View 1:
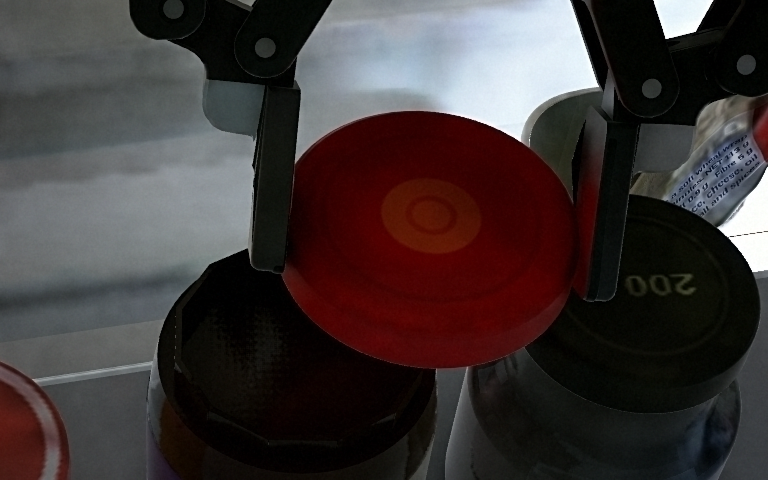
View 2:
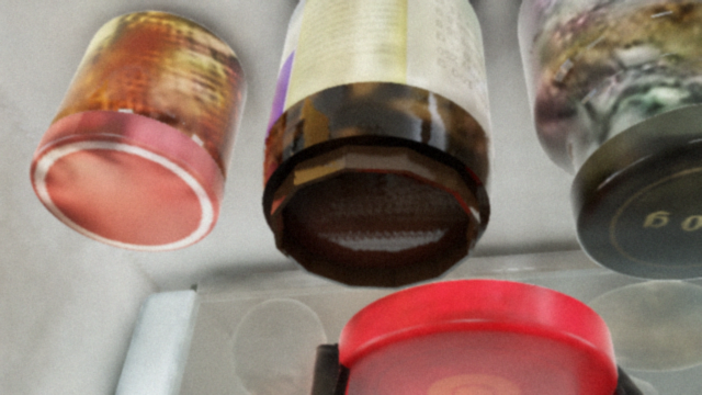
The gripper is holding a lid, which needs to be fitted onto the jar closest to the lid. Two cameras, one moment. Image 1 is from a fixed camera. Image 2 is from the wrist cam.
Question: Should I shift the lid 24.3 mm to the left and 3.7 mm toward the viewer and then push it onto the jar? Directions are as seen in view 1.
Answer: Yes. It's already straight, so go ahead.
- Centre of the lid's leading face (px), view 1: [425, 249]
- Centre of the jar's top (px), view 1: [299, 336]
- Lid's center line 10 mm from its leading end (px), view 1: [430, 218]
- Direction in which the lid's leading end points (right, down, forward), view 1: [-0.10, 0.65, 0.75]
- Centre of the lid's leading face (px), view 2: [470, 350]
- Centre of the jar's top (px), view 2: [373, 236]
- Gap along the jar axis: 32.4 mm
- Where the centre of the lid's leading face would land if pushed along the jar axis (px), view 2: [463, 241]
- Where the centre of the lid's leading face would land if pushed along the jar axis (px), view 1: [407, 340]
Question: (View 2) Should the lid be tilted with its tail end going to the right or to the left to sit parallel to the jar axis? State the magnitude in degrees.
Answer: 0 deg
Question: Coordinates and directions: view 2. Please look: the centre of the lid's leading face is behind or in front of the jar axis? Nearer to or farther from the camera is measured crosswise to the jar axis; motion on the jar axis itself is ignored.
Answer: Behind
